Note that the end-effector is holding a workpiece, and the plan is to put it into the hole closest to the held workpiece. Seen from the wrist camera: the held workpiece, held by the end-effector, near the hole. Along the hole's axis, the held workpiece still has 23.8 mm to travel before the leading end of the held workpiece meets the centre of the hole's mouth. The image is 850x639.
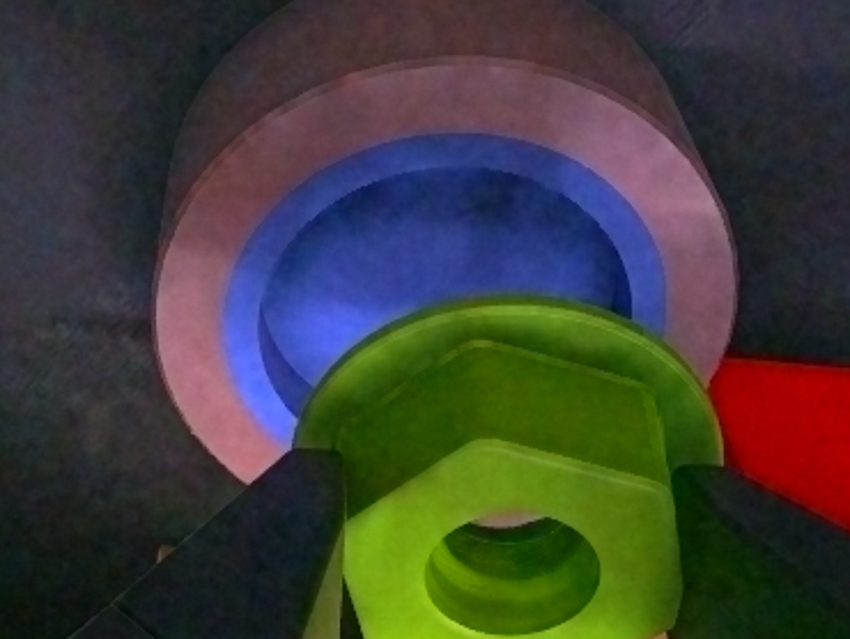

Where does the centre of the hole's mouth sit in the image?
[444, 331]

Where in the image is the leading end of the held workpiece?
[503, 464]

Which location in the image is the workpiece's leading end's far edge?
[524, 608]

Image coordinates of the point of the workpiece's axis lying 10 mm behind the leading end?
[510, 553]

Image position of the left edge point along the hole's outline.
[262, 360]

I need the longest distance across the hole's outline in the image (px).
375 px

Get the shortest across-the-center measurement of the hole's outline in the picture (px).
300 px

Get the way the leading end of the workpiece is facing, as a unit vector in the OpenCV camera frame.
[0.04, -0.62, 0.79]

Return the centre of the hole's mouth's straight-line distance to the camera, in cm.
13.4 cm

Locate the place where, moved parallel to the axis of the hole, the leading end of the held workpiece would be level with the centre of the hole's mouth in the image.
[473, 297]

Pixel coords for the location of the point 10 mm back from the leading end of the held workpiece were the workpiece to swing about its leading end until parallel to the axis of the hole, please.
[518, 552]

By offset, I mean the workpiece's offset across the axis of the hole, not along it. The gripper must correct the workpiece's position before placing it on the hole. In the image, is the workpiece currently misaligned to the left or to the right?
To the right

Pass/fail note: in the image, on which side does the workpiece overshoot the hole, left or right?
Right

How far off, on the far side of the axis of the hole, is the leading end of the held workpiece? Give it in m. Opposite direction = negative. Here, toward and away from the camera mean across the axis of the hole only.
-0.0033

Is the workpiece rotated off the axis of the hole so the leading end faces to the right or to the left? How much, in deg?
right, 4°

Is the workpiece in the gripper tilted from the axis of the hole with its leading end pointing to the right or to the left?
right
